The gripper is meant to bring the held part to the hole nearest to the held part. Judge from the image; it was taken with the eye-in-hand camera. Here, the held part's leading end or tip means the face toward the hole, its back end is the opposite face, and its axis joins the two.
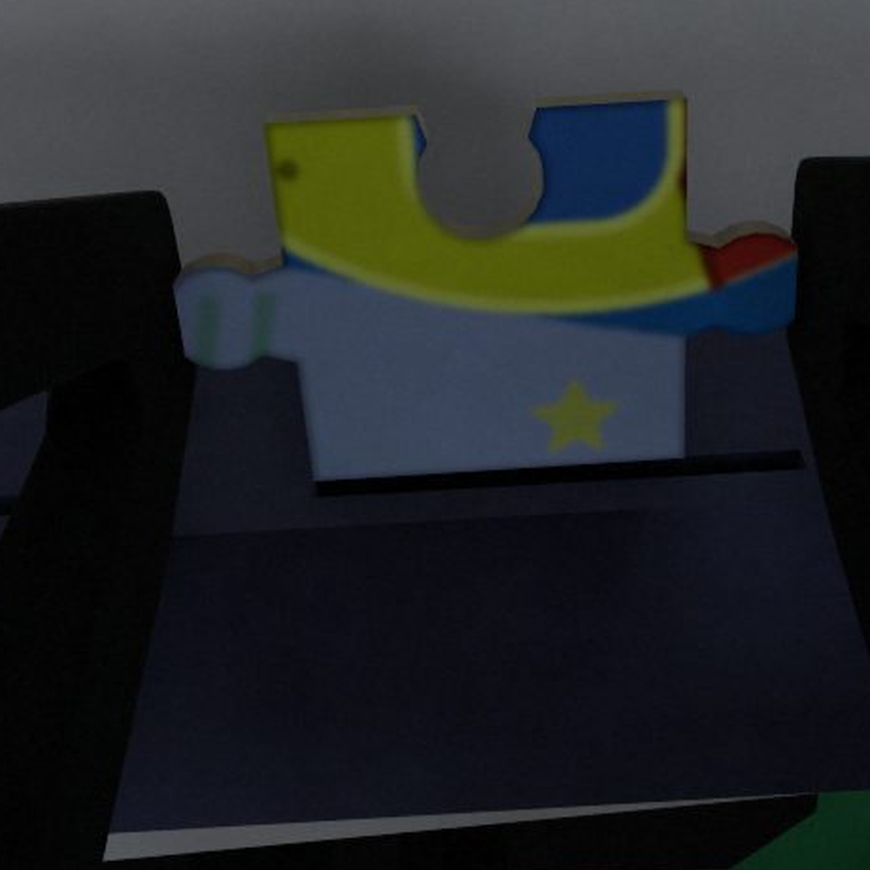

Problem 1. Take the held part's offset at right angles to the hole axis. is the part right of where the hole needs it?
no
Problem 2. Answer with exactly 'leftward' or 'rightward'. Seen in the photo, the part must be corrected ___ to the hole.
rightward
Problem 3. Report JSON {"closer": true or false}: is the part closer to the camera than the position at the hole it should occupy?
{"closer": true}
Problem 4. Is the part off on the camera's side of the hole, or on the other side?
the camera's side
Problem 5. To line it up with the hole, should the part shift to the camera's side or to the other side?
the other side
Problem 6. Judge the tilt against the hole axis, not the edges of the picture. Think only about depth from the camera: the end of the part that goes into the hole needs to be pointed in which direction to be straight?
Away from the camera
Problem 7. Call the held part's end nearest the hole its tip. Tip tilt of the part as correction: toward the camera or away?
As correction, the tip should be tilted 3.3° away from the camera.
